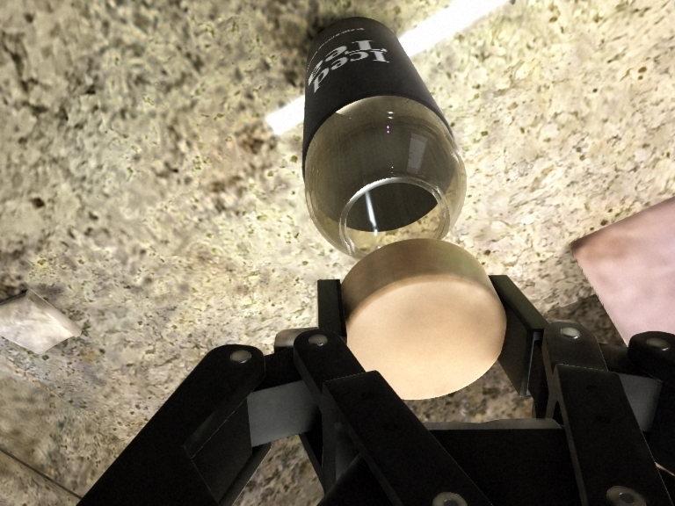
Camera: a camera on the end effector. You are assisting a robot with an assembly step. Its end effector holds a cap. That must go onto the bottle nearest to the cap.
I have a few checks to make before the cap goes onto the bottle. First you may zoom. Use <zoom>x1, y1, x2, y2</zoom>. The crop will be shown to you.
<zoom>280, 130, 550, 400</zoom>
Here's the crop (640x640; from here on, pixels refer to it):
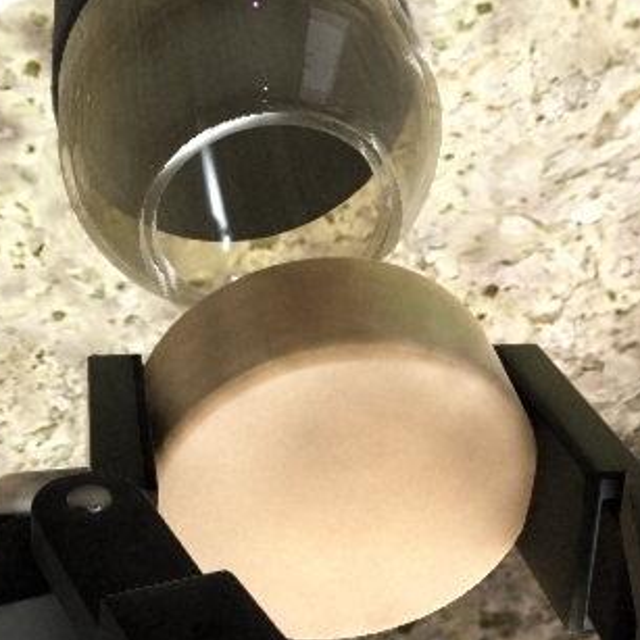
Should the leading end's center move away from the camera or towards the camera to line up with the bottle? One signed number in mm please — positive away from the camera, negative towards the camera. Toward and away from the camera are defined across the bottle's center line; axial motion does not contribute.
-8.6
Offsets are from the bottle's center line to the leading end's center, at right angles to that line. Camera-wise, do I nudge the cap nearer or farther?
nearer
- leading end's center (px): (312, 403)
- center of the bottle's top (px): (270, 231)
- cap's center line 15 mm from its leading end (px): (332, 476)
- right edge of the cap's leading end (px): (492, 360)
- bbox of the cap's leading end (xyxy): [131, 250, 492, 535]
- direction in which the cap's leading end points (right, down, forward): [-0.05, -0.55, 0.84]
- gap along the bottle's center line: 31.8 mm
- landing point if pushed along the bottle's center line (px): (280, 275)
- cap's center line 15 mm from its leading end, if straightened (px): (330, 479)
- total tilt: 2°
